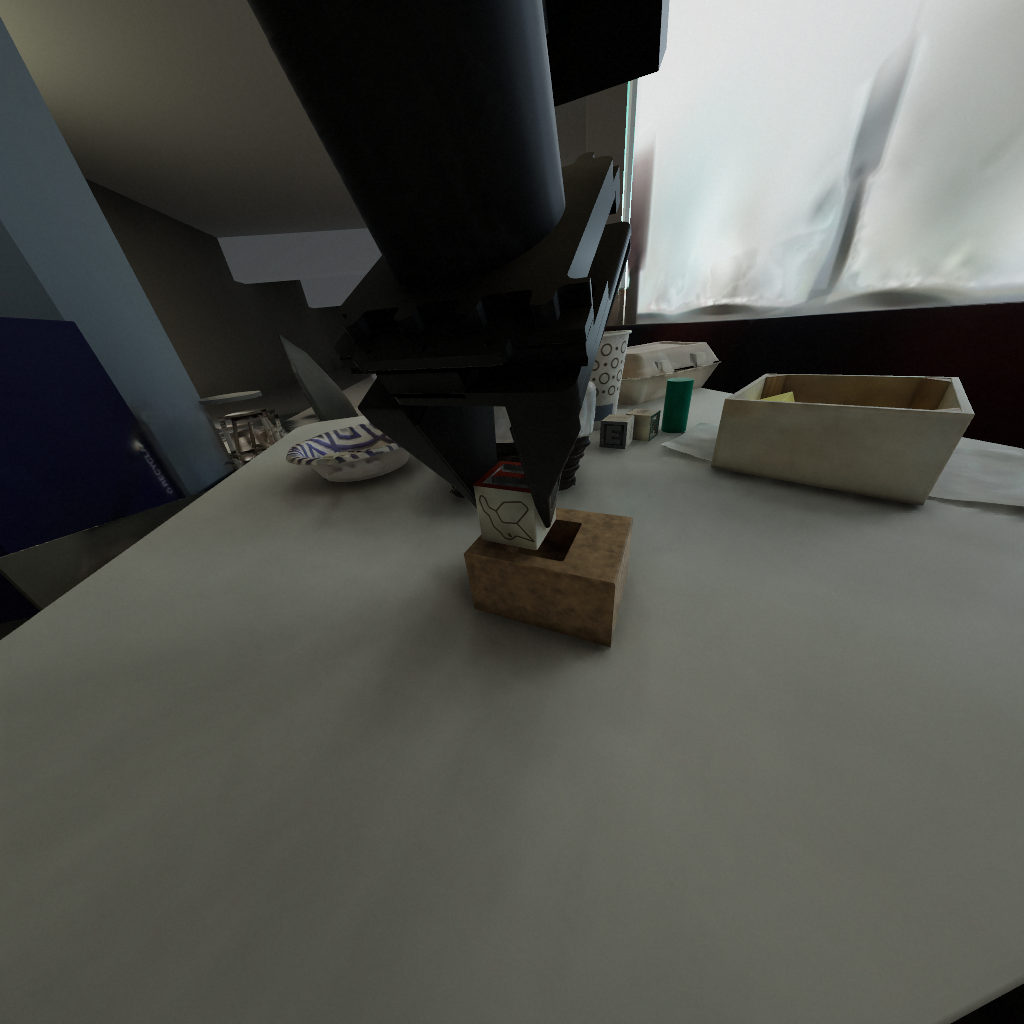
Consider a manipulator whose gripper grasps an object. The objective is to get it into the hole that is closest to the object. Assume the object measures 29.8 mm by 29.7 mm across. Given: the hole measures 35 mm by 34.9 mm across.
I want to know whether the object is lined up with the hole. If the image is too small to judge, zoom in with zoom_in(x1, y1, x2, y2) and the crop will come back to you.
zoom_in(380, 400, 600, 620)
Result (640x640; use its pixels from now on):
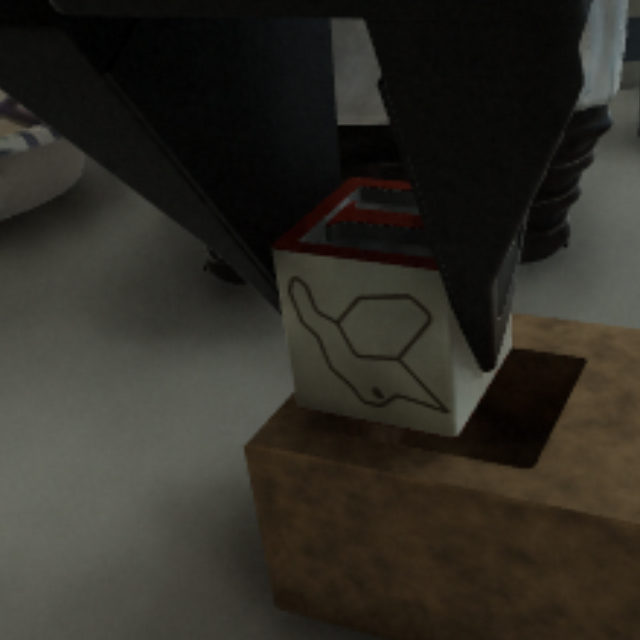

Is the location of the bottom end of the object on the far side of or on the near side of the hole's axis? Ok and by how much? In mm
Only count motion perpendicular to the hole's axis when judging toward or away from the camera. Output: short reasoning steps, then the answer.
Lower end at (407, 375), hole at (465, 393)
Gap along the axis ≈ 3.0 mm
Pushed straight in, it lands at (408, 389)
Its miss has a component of 8.3 px to the far side
Scale that way ≈ 3.07 px/mm
Offset = 8.3 / 3.07 = 2.7 mm
Answer: 2.7 mm to the far side

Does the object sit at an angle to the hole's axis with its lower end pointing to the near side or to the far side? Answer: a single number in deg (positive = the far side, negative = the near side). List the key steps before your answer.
Lower end at (407, 375)
30 mm back along its center line: (393, 221)
If it were straight, that would be at (393, 219)
The difference has a component of 2.0 px to the near side
At about 2.41 px/mm, that's 2.0 / 2.41 = 0.8 mm
Its rear end leans asin(0.8 / 30) = 2° that way, so its lower end points to the far side
Answer: +2

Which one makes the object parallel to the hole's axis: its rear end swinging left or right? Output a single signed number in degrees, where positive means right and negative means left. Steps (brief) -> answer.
Lower end at (407, 375)
30 mm back along its center line: (393, 221)
If it were straight, that would be at (393, 219)
The difference has a component of 0.3 px right
At about 6.16 px/mm, that's 0.3 / 6.16 = 0.0 mm
Its rear end leans asin(0.0 / 30) = 0° that way
Answer: 0
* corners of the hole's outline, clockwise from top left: (412, 333), (588, 358), (533, 470), (332, 432)
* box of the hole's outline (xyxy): [332, 333, 588, 470]
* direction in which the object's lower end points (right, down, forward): [0.09, 0.86, 0.51]
